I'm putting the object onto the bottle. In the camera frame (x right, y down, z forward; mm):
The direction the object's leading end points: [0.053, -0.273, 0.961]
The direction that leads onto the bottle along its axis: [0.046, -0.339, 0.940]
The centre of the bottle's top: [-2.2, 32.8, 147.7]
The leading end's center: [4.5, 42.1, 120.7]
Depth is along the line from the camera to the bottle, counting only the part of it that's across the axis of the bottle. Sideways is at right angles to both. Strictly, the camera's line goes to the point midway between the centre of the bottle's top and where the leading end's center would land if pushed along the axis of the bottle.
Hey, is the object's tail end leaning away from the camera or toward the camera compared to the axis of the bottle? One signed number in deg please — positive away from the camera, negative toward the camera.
-4.0

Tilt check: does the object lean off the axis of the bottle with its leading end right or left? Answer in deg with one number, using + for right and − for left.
0.6

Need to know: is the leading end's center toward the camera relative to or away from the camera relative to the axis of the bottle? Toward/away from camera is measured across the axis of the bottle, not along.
Toward

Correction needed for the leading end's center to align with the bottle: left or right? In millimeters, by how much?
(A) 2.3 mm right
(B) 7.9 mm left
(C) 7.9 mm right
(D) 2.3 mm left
B
